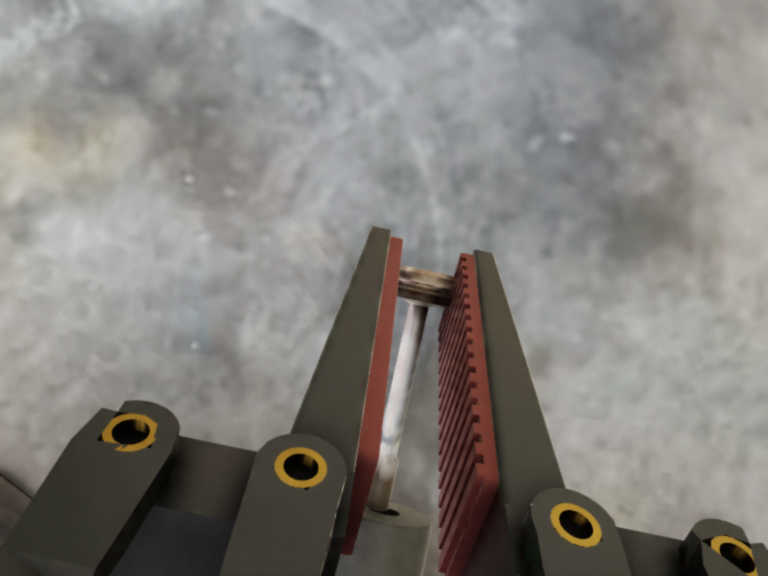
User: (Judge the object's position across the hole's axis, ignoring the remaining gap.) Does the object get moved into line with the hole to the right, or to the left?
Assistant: right
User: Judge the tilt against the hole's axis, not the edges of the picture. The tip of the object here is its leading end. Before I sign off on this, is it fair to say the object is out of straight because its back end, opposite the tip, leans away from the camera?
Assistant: No
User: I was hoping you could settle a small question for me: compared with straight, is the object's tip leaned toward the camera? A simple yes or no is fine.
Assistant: No
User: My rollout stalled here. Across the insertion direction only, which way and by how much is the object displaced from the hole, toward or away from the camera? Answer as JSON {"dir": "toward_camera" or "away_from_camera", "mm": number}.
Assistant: {"dir": "toward_camera", "mm": 4.5}
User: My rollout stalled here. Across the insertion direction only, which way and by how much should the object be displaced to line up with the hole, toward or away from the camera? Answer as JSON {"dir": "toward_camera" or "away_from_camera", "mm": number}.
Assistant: {"dir": "away_from_camera", "mm": 4.5}
